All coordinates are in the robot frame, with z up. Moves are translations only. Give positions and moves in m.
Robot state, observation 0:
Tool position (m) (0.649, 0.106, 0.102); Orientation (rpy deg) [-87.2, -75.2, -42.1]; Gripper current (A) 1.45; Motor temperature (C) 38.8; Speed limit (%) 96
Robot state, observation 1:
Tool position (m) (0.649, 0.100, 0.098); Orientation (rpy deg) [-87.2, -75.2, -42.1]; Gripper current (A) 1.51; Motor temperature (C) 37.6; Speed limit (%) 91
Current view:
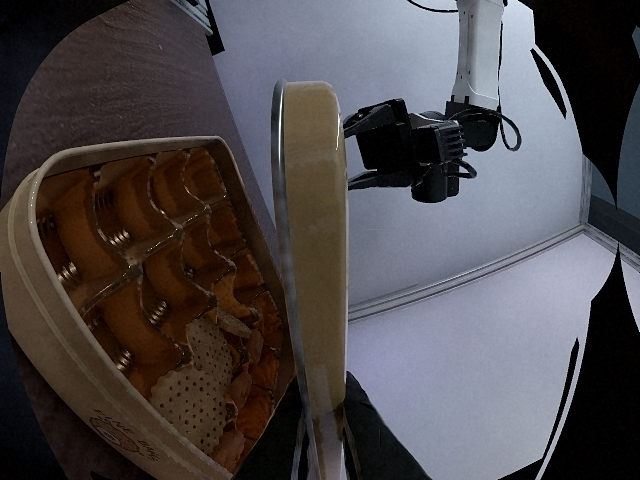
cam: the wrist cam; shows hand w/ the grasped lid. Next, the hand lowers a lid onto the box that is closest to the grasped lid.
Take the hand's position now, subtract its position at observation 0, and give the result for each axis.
(0.000, -0.006, -0.004)

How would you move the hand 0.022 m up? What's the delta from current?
(0.000, 0.000, 0.022)
